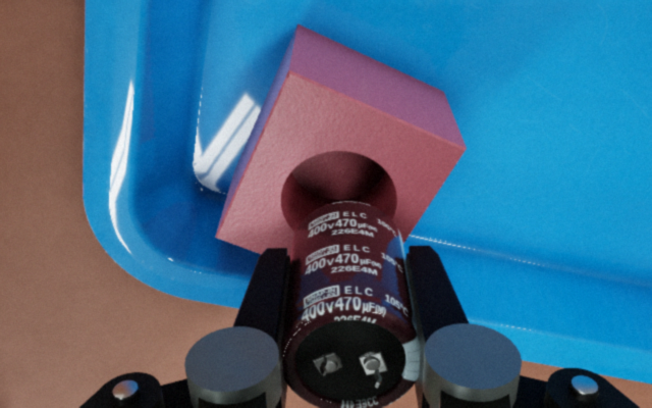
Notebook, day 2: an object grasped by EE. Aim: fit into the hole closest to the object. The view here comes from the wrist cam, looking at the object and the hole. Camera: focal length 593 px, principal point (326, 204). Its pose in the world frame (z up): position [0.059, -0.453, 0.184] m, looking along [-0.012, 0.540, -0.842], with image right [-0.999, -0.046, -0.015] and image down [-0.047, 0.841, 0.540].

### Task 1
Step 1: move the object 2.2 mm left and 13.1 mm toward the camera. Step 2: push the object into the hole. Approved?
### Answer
No. Swing the object's back end 3.9° away from the camera, pivoting on its leading end. Then make that move, and push it straight in.
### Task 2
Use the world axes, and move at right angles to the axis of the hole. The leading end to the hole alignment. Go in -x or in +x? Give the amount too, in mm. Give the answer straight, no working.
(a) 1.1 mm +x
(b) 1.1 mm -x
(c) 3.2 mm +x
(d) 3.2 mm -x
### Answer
c
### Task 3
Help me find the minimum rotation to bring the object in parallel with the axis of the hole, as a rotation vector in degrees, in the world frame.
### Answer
[-4, 0, 0]
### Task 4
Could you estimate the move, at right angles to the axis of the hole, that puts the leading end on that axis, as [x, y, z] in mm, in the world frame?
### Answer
[3.2, -12.9, 0.0]
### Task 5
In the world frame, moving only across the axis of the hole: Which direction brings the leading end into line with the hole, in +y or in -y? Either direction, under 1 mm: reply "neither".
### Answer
-y
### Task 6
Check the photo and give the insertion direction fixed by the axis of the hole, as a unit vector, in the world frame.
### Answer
[0.00, 0.00, -1.00]
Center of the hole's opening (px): (338, 202)
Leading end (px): (347, 247)
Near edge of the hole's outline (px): (337, 150)
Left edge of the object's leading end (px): (292, 248)
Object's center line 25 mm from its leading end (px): (348, 302)
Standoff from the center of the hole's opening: 3.6 mm
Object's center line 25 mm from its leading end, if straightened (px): (348, 307)
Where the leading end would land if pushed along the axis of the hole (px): (347, 240)
